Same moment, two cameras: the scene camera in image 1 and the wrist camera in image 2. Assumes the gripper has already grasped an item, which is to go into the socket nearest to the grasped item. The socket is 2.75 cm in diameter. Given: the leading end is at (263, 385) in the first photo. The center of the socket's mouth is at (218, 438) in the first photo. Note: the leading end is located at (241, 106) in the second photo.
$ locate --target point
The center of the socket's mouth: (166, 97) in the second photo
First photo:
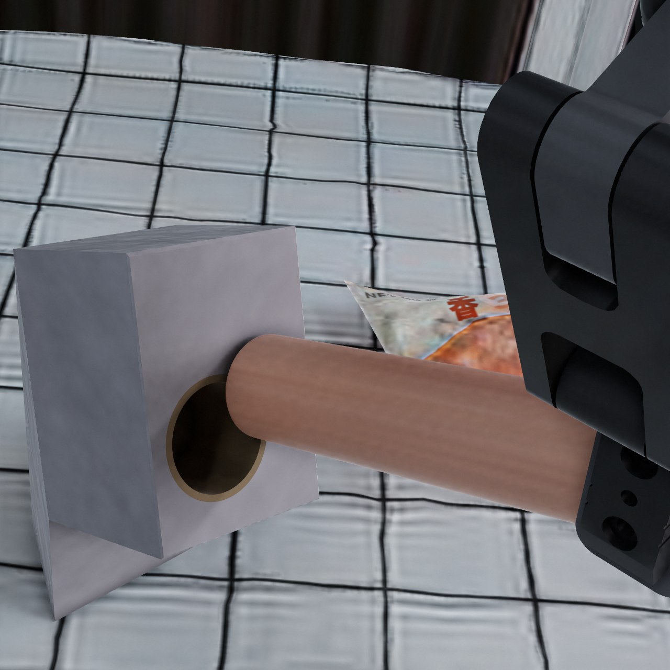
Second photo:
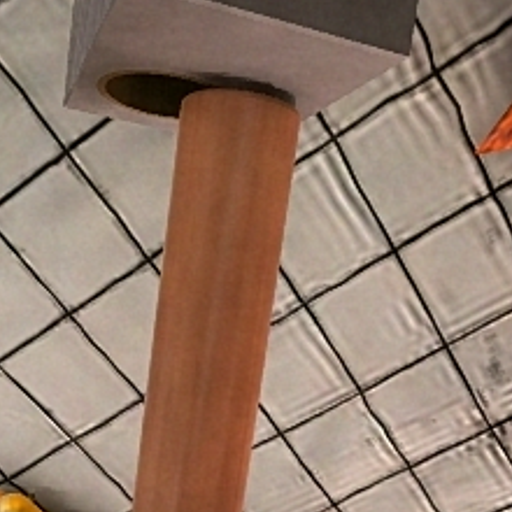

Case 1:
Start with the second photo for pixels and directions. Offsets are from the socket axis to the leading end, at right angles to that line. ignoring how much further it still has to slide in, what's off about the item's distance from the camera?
it's too close
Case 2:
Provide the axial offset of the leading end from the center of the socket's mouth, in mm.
1.5
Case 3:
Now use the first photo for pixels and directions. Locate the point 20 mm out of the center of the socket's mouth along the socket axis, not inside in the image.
(272, 449)
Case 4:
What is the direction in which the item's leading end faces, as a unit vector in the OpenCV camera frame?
[-0.70, -0.11, 0.70]
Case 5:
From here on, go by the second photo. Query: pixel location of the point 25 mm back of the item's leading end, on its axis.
(225, 224)
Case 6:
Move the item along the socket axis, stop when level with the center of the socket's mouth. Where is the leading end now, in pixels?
(242, 99)
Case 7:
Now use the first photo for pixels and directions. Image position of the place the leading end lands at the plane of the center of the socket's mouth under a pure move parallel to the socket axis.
(259, 384)
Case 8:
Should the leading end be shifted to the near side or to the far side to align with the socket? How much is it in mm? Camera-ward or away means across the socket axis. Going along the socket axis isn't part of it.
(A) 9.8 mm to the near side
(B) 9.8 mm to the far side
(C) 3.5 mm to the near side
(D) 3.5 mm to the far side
A
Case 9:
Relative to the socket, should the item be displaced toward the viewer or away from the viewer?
Toward the viewer
